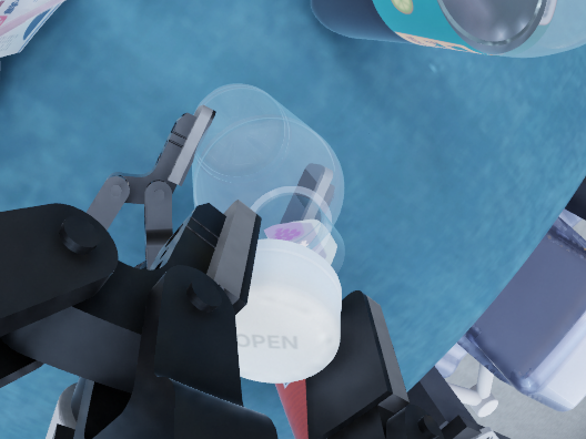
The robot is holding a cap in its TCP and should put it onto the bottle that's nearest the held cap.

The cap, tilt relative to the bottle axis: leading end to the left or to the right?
right
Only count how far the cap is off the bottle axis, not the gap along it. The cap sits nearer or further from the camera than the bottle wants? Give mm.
Nearer, 5 mm.
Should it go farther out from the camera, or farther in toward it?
Farther out from the camera, 5 mm.
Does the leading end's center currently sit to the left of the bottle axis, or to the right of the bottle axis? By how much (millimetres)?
11 mm left
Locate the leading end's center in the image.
x=274, y=293
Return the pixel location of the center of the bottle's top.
x=289, y=230
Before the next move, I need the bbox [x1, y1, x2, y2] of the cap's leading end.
[210, 238, 341, 338]
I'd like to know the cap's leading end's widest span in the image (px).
133
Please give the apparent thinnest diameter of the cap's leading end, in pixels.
99
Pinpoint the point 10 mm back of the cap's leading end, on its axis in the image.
x=269, y=320
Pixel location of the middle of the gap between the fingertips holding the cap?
x=284, y=292
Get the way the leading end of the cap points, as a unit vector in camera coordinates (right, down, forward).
[0.10, -0.36, 0.93]
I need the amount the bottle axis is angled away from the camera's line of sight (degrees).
30
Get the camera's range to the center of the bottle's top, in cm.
14.3 cm
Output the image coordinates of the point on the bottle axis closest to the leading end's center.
x=320, y=290
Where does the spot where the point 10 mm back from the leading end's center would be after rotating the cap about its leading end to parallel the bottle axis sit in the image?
x=283, y=317
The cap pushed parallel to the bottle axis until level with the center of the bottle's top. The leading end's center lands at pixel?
x=253, y=231
